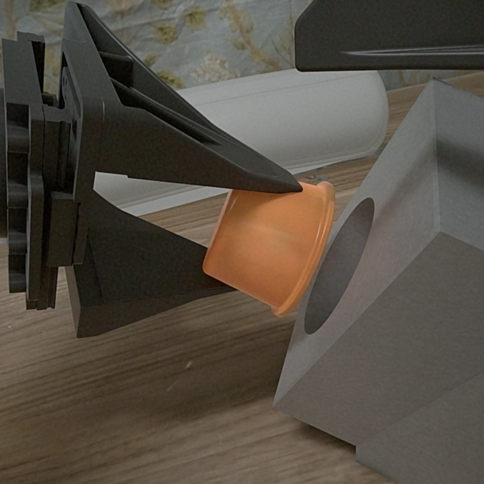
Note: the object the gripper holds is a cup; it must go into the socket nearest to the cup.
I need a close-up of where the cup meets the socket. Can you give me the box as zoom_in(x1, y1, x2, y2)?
zoom_in(190, 180, 420, 410)
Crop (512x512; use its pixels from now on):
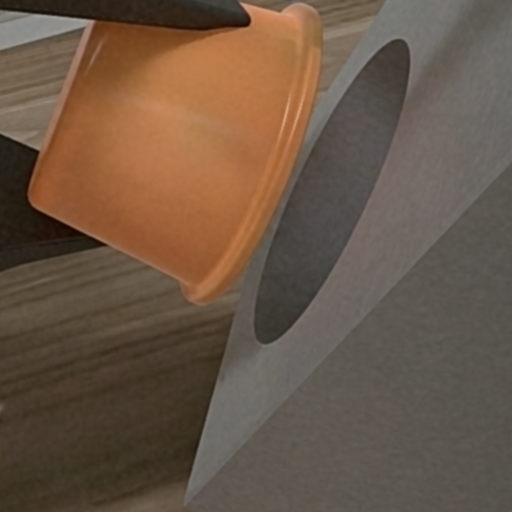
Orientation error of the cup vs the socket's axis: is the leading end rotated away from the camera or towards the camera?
away
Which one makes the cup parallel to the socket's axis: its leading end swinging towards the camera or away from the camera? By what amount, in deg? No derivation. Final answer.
towards, 7 degrees
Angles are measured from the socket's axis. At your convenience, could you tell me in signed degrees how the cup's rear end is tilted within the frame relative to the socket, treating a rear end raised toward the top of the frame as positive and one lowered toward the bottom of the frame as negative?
-4°
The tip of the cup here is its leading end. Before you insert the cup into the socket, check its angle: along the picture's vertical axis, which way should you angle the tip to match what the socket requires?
Down
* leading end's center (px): [249, 154]
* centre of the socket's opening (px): [325, 190]
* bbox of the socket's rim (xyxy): [254, 39, 409, 344]
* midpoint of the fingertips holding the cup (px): [177, 122]
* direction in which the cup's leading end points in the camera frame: [0.93, 0.34, 0.10]
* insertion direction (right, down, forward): [0.91, 0.41, -0.02]
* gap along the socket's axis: 16.4 mm
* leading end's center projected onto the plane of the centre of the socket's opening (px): [325, 189]
